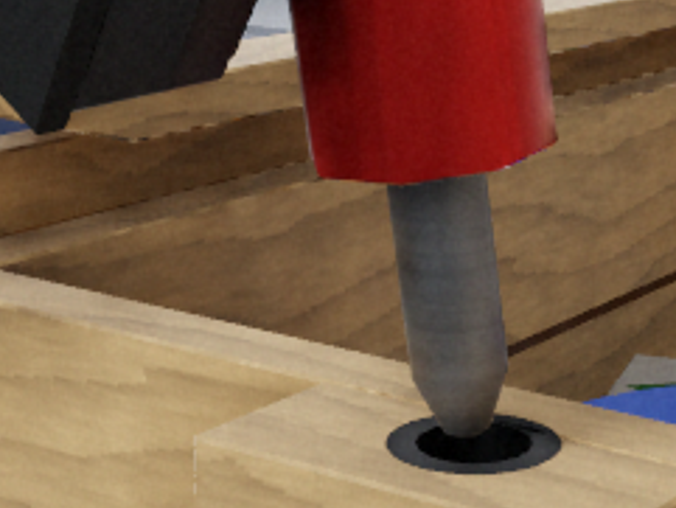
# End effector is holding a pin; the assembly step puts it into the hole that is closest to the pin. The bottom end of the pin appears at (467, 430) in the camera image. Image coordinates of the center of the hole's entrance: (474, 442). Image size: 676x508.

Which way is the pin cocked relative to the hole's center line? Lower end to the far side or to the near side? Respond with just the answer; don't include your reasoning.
Far side
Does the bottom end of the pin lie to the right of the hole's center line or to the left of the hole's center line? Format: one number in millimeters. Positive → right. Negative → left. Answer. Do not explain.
0
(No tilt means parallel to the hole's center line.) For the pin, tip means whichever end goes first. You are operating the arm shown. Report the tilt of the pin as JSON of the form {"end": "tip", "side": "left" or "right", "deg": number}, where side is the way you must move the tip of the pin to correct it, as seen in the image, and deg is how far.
{"end": "tip", "side": "left", "deg": 8}
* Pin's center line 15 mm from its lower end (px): (438, 200)
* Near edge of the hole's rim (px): (473, 463)
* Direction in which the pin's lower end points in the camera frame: [0.08, 0.95, 0.29]
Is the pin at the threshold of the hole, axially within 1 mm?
Yes
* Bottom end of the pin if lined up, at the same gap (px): (474, 428)
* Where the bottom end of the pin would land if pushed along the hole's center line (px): (466, 444)
